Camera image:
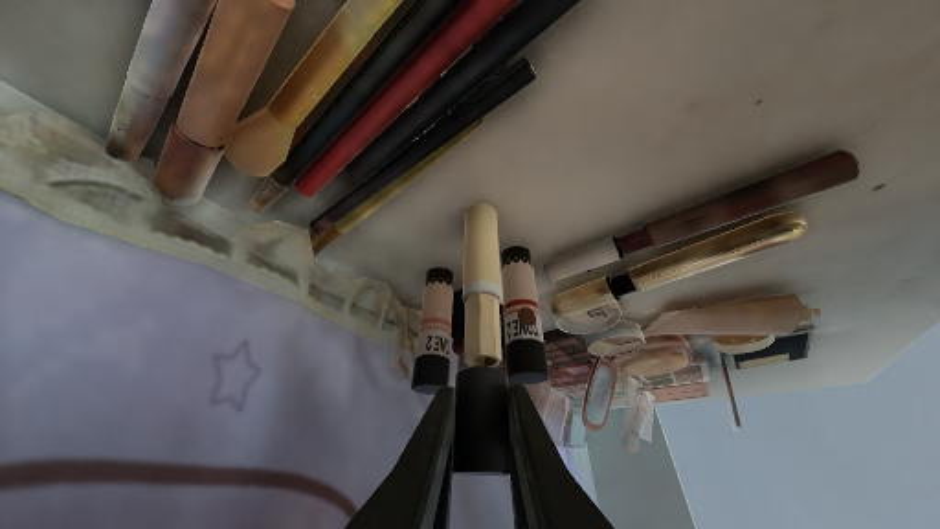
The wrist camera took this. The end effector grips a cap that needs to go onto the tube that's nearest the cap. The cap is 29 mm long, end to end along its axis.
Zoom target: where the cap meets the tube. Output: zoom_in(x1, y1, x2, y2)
zoom_in(420, 270, 640, 490)
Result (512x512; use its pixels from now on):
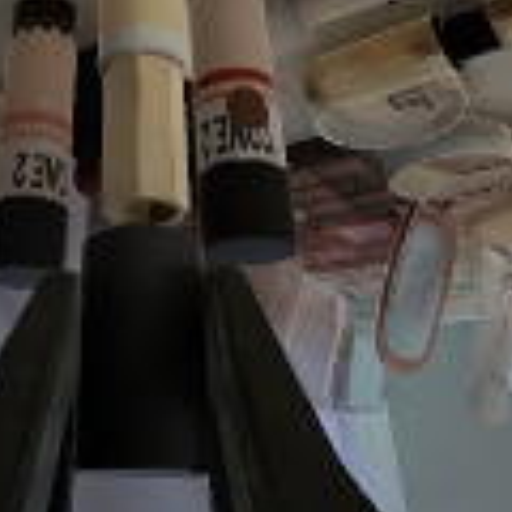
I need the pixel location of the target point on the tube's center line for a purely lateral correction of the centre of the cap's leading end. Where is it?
(145,246)
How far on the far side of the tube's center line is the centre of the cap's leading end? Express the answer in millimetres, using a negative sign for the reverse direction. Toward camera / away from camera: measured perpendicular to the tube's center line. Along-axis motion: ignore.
-1.8
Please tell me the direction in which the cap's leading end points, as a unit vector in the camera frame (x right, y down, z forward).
[0.02, -0.79, 0.62]
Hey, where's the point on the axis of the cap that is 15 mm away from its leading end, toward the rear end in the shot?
(143,351)
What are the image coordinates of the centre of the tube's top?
(145,212)
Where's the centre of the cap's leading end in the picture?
(142,243)
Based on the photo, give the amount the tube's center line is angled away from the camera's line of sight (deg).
70
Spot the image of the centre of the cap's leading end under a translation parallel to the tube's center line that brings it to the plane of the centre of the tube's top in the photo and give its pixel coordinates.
(142,208)
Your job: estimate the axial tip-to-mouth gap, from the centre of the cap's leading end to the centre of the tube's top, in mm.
5.4
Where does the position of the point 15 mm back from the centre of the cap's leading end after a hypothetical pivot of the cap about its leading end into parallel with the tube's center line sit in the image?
(143,352)
